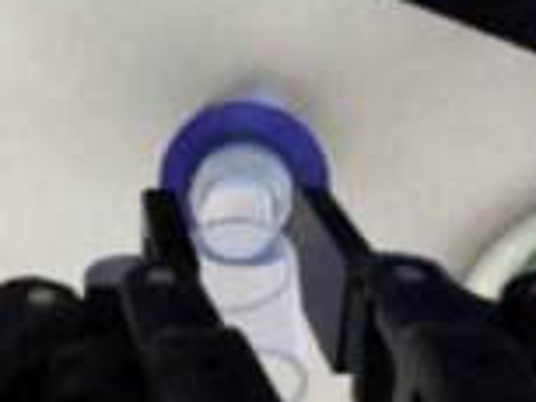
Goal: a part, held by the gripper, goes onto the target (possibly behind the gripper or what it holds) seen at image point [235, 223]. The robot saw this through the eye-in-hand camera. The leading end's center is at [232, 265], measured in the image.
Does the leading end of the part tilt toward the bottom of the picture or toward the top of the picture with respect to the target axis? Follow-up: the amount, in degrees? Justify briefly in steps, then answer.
Leading end at [232, 265]
10 mm back along its center line: [238, 300]
If it were straight, that would be at [229, 279]
The difference has a component of 22.1 px toward the bottom of the picture
At about 4.95 px/mm, that's 22.1 / 4.95 = 4.5 mm
Its back end leans asin(4.5 / 10) = 27° that way, so its leading end points toward the top of the picture
Answer: Up, 27°

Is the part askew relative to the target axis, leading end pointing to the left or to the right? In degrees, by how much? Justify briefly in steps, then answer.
Leading end at [232, 265]
10 mm back along its center line: [238, 300]
If it were straight, that would be at [229, 279]
The difference has a component of 9.0 px to the right
At about 5.22 px/mm, that's 9.0 / 5.22 = 1.7 mm
Its back end leans asin(1.7 / 10) = 10° that way, so its leading end points to the left
Answer: Left, 10°

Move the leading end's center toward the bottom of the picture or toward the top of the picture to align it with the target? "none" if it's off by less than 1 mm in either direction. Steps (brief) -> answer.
Leading end at [232, 265], target at [235, 223]
Gap along the axis ≈ 27.4 mm
Pushed straight on, it lands at [237, 234]
Its miss has a component of 11.3 px toward the bottom of the picture
Scale that way ≈ 4.11 px/mm
Offset = 11.3 / 4.11 = 2.7 mm
Answer: Up

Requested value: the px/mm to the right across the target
4.3

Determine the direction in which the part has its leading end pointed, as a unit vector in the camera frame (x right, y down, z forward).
[0.02, -0.57, 0.82]

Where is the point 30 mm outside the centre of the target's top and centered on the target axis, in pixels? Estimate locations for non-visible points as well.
[229, 255]
